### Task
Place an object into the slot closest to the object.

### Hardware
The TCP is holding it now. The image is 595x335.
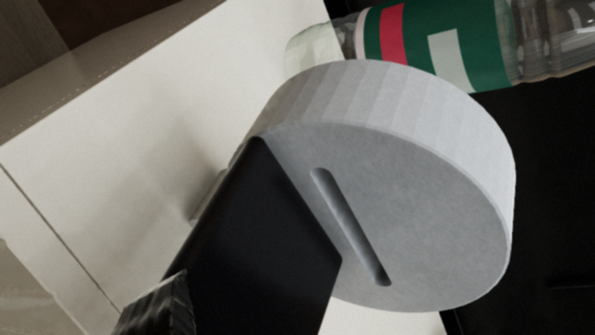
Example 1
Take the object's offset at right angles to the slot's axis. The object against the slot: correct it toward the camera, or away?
away

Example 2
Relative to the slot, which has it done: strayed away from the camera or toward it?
toward

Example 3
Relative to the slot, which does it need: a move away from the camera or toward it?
away

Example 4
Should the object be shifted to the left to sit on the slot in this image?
No

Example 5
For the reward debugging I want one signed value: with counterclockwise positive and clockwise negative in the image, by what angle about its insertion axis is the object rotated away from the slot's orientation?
2°

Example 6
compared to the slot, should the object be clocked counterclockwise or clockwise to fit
clockwise
